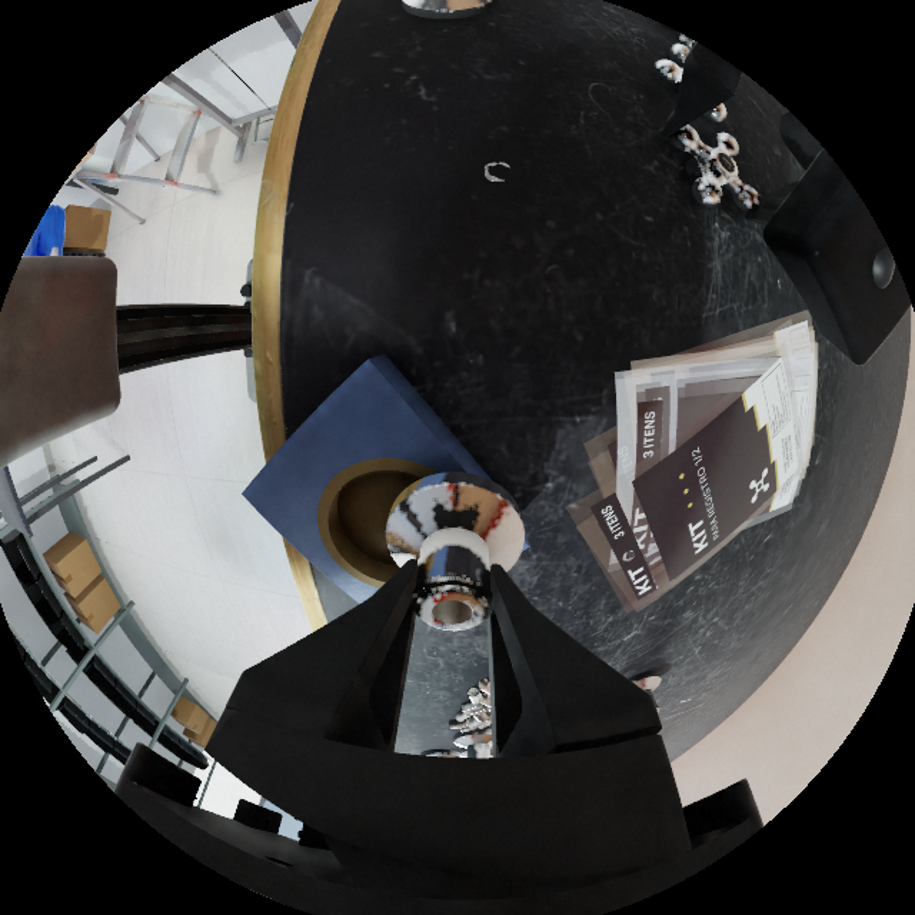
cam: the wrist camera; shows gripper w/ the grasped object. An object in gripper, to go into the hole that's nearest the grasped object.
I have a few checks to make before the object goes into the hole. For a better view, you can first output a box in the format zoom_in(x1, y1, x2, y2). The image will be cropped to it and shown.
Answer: zoom_in(260, 320, 640, 700)
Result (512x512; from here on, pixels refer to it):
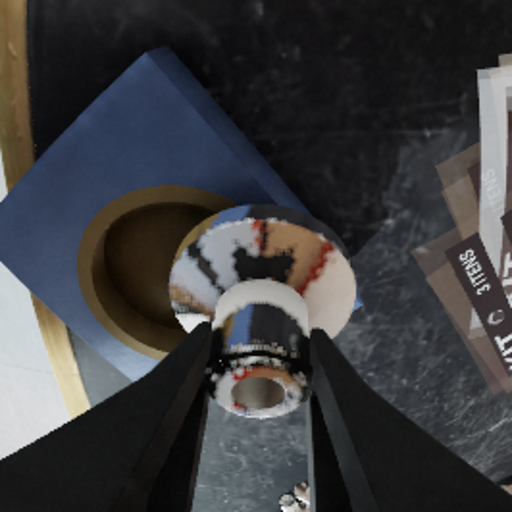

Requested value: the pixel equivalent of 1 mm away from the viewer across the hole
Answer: 2.4

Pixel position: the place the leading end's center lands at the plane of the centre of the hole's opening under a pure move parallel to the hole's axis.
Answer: (262, 272)

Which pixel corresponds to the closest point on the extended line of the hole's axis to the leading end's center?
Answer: (176, 299)

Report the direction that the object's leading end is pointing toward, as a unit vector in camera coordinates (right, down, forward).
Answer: [0.02, -0.44, 0.90]

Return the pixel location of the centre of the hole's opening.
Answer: (179, 287)

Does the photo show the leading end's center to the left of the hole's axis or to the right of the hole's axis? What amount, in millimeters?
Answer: right, 26.3 mm

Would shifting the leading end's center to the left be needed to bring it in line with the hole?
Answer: yes

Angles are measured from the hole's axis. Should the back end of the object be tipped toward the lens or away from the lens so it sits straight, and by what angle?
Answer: Toward the lens, 5.0°

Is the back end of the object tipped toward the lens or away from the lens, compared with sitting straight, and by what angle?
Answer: Away from the lens, 5.0°

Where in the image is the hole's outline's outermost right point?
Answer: (271, 301)

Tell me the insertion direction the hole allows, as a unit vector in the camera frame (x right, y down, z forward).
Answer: [-0.01, -0.36, 0.93]

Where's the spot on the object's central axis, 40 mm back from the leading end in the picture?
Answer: (258, 384)

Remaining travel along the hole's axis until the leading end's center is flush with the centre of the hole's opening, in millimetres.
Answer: 6.8 mm

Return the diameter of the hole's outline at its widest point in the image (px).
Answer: 184 px

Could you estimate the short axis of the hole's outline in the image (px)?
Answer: 149 px

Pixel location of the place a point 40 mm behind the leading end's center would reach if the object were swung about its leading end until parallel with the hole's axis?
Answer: (263, 375)

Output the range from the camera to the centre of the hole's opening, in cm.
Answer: 15.1 cm

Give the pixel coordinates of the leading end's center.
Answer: (262, 283)

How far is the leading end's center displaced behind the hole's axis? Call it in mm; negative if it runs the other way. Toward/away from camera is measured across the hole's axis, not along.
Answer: -11.1

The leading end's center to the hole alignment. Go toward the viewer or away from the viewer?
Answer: away
